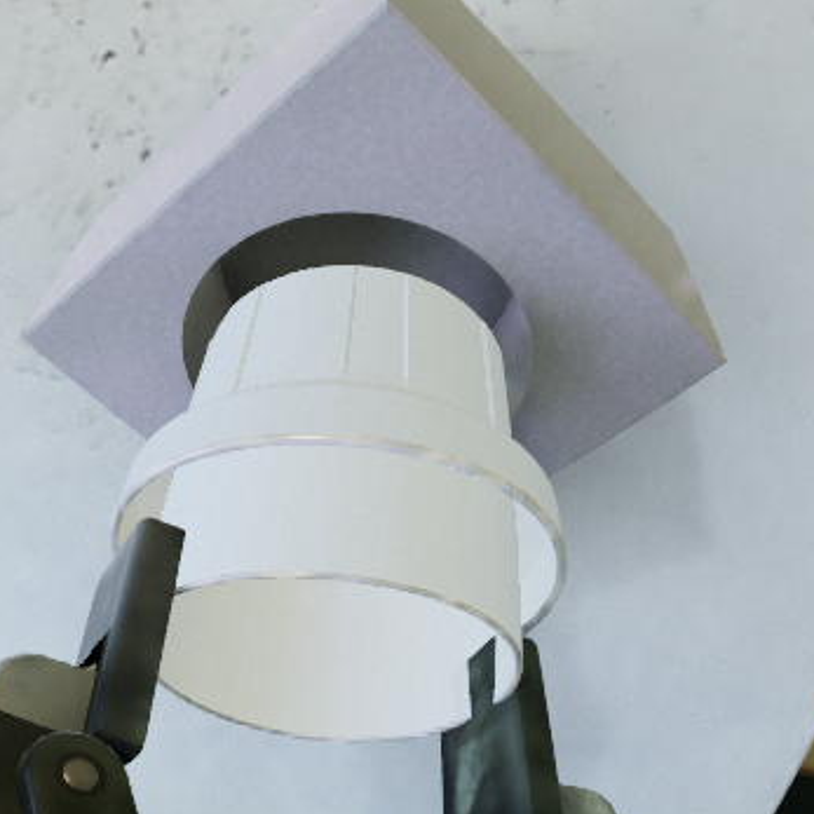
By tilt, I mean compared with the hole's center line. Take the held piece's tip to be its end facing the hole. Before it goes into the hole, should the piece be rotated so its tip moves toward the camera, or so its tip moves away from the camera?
It should be rotated so its tip moves away from the camera.
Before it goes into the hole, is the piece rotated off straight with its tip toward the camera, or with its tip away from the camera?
It's rotated with its tip toward the camera.
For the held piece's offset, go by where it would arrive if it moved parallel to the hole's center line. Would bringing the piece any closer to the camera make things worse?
Yes
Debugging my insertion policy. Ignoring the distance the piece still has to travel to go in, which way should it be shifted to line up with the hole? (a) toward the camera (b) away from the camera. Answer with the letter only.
b
